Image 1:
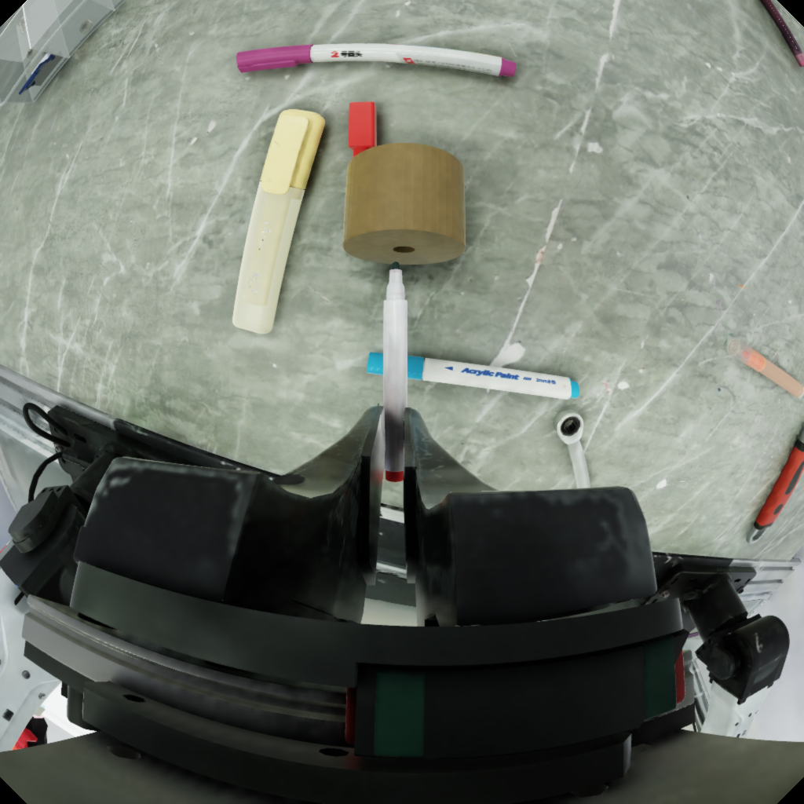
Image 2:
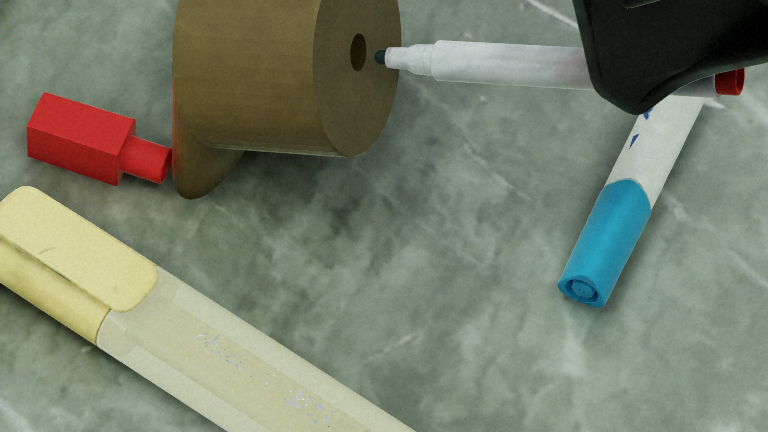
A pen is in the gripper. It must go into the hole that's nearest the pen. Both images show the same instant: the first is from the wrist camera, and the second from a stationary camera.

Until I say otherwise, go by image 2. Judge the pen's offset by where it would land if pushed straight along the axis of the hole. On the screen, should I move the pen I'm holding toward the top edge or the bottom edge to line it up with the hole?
top
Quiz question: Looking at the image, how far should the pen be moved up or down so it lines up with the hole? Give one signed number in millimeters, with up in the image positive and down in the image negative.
+0.8 mm
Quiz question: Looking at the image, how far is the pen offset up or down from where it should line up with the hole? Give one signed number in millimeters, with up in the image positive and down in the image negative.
-0.8 mm
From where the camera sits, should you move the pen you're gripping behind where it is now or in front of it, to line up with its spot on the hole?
Behind
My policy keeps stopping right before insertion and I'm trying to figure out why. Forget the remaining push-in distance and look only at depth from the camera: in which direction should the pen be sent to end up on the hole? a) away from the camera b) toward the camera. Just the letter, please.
a
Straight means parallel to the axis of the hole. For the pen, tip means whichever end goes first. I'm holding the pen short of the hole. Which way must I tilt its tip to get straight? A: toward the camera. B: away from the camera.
B
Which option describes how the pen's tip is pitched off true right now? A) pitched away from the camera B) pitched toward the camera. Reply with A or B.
B
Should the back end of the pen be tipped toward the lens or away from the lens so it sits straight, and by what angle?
Toward the lens, 2°
